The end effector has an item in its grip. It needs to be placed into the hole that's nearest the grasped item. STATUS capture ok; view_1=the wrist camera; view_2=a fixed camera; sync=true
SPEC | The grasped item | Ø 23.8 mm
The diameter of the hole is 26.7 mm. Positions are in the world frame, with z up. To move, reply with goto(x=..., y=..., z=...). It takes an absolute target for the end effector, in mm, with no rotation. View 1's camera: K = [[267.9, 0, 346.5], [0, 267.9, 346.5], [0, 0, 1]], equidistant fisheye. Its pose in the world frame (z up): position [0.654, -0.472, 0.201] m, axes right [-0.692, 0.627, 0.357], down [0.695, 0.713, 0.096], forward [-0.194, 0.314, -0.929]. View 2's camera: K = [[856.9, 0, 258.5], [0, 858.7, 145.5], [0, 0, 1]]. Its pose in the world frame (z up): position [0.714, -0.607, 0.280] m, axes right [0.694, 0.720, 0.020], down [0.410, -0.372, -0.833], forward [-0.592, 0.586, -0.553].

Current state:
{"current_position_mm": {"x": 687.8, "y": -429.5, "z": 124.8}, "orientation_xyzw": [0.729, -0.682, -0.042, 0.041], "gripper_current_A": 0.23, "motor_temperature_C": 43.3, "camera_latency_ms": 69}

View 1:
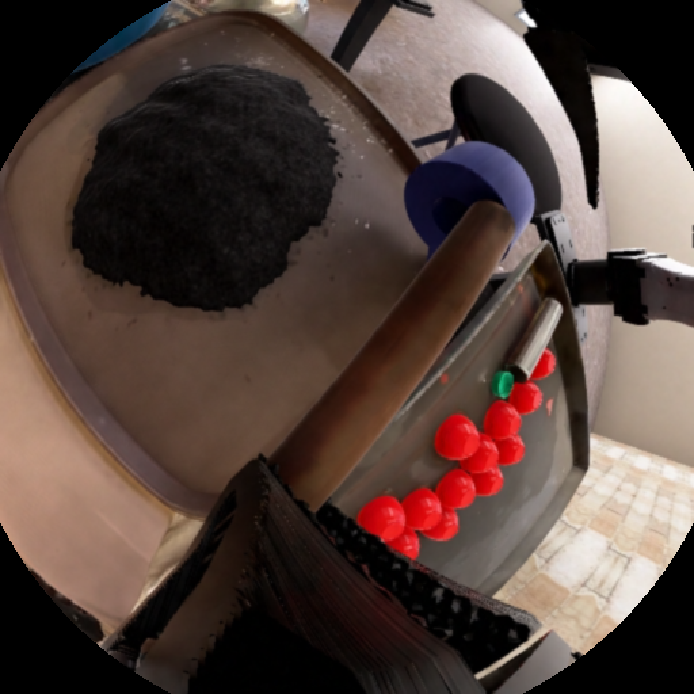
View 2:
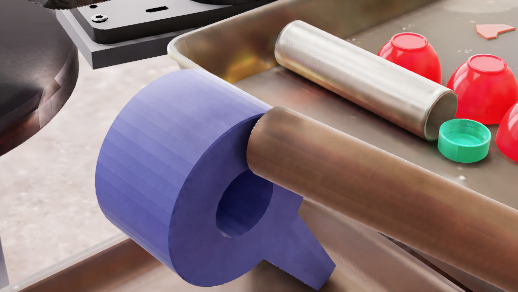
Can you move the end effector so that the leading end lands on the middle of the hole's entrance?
goto(x=684.6, y=-436.1, z=100.4)
